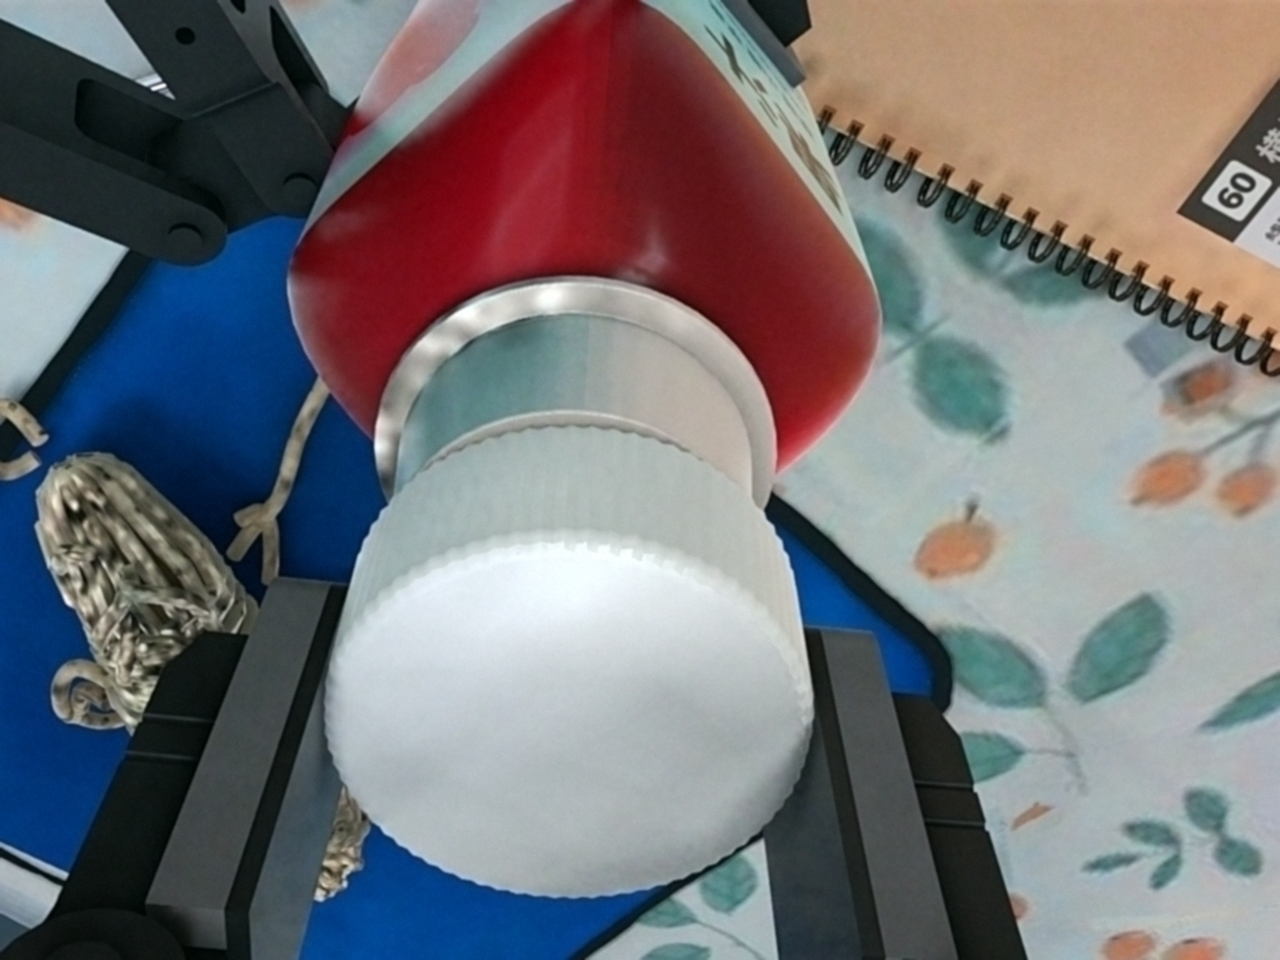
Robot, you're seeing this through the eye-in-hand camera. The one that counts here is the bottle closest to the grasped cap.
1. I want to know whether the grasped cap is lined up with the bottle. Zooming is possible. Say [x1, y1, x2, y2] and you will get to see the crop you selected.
[270, 120, 960, 810]
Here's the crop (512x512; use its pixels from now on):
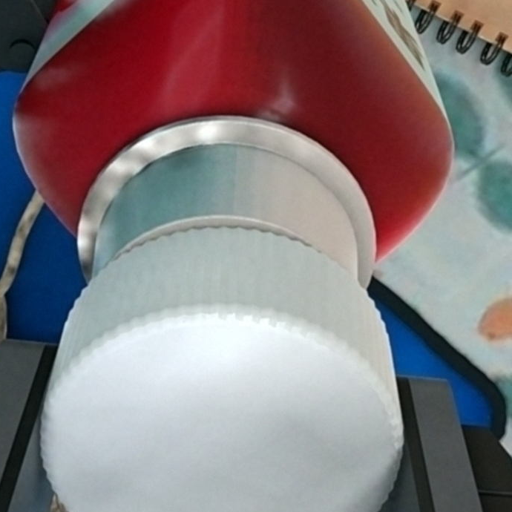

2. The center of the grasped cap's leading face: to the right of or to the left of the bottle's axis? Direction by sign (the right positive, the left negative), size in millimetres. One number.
1

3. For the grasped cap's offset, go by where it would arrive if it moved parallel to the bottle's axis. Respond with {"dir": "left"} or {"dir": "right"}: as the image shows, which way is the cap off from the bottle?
{"dir": "right"}

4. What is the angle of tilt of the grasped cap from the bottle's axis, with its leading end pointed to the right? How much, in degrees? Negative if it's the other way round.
-1

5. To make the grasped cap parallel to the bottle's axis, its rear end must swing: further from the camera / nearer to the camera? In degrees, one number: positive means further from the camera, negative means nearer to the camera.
2

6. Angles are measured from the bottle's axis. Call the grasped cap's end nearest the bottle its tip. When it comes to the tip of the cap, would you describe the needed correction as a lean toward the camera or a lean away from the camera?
Toward

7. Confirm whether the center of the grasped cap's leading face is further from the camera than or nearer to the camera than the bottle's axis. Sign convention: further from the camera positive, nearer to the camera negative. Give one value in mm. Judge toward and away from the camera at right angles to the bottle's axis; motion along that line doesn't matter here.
5

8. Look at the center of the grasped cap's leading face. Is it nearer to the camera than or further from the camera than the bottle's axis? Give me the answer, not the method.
further

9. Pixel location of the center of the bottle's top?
[222, 330]

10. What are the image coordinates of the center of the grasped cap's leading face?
[226, 366]

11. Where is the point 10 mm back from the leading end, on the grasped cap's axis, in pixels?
[223, 420]

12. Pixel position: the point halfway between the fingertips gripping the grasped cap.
[219, 443]

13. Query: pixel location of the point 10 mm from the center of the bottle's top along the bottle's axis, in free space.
[218, 384]

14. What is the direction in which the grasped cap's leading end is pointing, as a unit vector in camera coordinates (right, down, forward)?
[-0.01, -0.54, 0.84]

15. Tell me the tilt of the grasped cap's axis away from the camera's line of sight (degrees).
39

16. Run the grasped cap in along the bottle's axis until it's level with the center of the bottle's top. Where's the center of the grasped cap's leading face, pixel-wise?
[226, 361]
